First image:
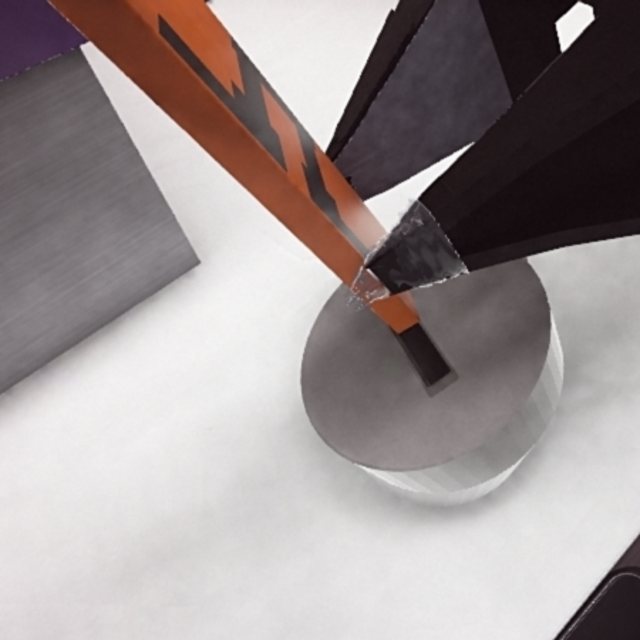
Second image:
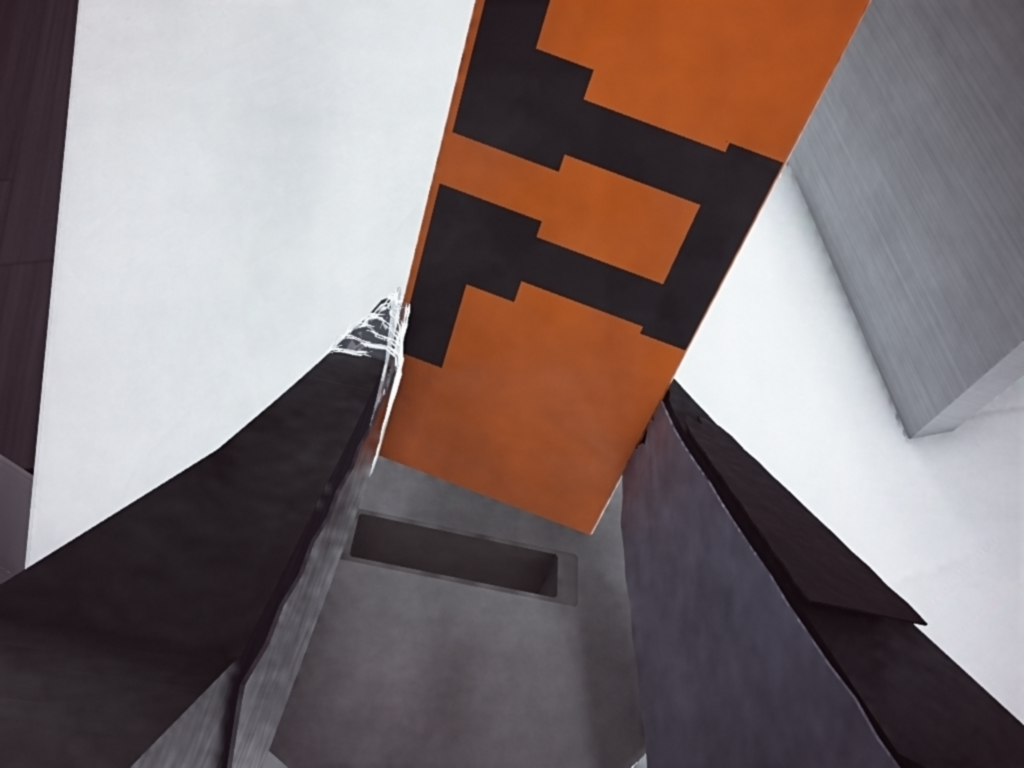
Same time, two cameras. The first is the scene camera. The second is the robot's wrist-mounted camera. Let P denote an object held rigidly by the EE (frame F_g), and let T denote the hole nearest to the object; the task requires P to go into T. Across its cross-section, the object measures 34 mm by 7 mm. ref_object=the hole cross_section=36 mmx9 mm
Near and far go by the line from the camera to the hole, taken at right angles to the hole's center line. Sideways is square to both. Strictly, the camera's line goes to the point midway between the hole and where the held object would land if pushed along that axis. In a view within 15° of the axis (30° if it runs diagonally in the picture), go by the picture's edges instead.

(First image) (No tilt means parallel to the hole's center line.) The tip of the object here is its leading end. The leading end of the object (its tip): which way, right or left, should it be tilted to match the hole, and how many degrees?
Left, 5°
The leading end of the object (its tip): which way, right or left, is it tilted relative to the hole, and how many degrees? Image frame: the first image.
Right, 5°
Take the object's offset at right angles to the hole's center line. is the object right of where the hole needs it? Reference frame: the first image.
yes
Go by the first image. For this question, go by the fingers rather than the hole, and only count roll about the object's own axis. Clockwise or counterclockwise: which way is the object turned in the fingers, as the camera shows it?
clockwise
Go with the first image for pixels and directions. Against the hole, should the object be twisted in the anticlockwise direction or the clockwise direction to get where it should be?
anticlockwise
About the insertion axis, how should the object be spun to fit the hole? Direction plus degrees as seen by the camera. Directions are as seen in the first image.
CCW 11°
